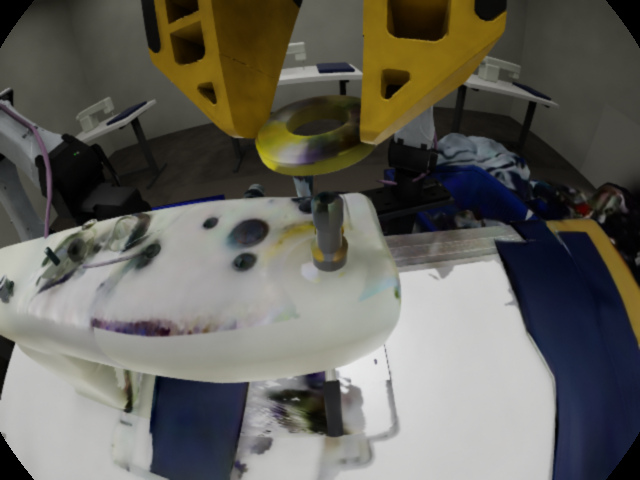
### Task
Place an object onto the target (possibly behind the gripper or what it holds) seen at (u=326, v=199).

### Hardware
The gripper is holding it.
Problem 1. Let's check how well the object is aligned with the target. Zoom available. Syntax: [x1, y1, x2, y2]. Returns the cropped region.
[230, 80, 440, 290]
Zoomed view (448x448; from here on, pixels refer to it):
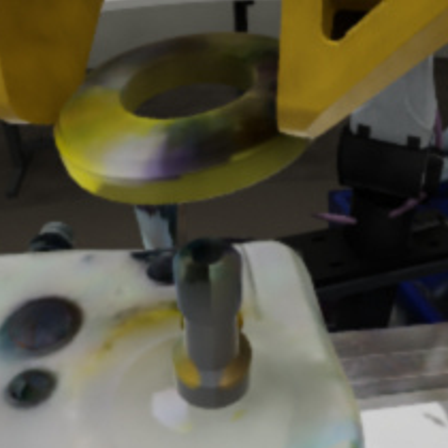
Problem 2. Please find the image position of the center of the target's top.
[206, 254]
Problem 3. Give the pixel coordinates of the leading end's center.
[194, 117]
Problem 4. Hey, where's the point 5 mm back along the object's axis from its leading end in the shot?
[189, 86]
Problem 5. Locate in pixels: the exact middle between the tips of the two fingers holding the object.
[156, 125]
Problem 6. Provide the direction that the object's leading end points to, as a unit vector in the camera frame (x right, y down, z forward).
[0.14, 0.55, 0.83]
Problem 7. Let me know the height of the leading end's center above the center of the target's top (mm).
24 mm
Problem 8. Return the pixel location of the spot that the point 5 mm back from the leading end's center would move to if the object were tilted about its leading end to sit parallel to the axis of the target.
[192, 83]
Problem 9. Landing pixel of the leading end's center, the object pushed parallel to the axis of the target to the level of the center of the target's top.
[204, 254]
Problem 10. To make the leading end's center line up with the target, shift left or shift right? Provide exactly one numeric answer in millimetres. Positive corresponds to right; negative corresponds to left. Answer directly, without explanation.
0
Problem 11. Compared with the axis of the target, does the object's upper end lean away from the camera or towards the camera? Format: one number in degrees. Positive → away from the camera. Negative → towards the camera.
-10
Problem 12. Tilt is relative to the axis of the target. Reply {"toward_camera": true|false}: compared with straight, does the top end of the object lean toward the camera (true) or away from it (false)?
{"toward_camera": true}
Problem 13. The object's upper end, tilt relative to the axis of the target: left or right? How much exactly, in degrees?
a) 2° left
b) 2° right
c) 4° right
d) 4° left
d
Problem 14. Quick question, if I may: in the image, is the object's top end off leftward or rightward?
It is off 4° leftward.
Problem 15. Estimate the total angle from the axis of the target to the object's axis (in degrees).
11°
